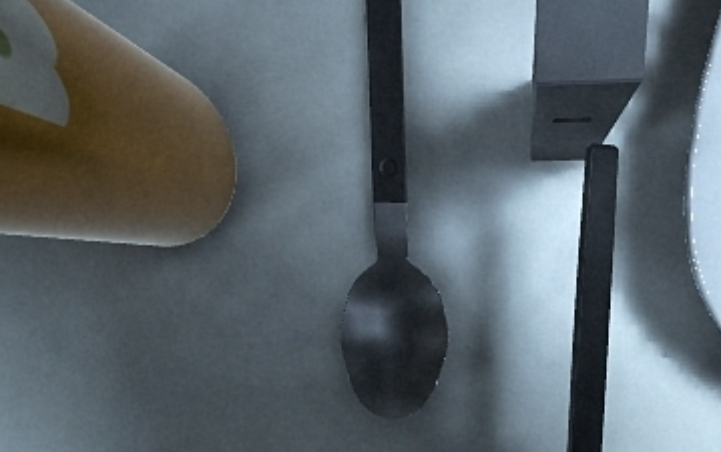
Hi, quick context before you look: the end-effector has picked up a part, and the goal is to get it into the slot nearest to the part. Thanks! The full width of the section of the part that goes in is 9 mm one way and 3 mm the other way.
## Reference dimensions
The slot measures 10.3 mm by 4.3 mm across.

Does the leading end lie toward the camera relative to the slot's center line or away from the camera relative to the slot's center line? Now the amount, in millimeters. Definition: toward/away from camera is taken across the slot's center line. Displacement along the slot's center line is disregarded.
toward, 3 mm
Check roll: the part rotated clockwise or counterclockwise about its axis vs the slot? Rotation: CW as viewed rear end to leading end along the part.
clockwise
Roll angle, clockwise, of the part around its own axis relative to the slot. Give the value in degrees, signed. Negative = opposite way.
+24.7
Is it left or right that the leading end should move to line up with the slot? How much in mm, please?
left, 8 mm
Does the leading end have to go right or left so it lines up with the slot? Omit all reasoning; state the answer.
left
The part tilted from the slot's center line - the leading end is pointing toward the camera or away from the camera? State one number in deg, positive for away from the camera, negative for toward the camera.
+0.8
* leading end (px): x=602, y=144
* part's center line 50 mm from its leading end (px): x=590, y=339
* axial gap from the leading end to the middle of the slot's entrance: 7 mm
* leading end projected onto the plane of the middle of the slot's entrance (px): x=604, y=115
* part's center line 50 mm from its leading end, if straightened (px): x=592, y=339
